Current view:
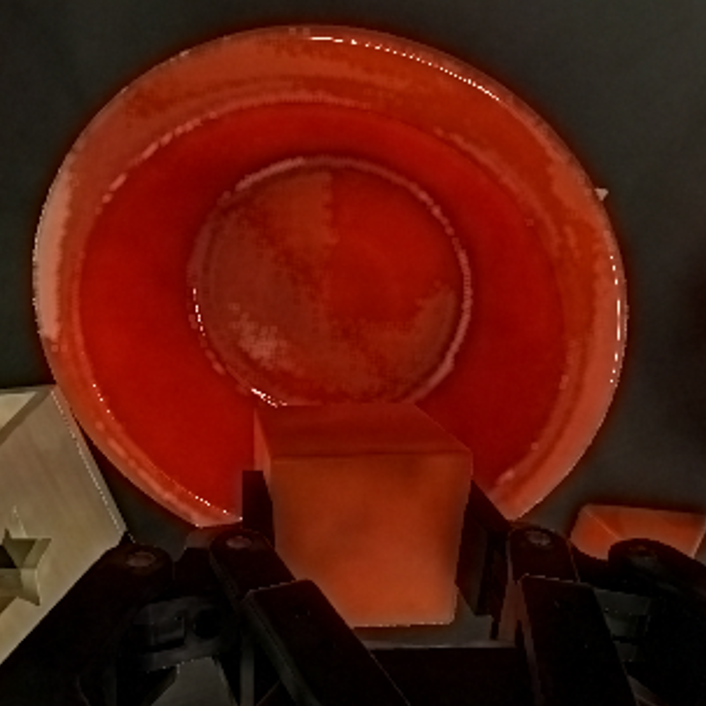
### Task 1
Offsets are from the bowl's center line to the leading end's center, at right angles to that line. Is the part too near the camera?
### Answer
No
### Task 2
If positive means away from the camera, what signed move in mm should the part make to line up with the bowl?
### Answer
-21.0 mm
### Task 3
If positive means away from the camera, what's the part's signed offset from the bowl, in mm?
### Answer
+21.0 mm
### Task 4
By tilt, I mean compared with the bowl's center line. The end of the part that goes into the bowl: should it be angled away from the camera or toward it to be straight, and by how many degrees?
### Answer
Toward the camera, 19°
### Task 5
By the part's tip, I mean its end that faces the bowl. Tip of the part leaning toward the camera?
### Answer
No
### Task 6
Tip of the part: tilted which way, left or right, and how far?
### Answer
12° to the left
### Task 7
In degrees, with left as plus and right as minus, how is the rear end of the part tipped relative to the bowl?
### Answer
-12°
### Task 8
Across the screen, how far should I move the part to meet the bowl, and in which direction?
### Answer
18.6 mm to the left
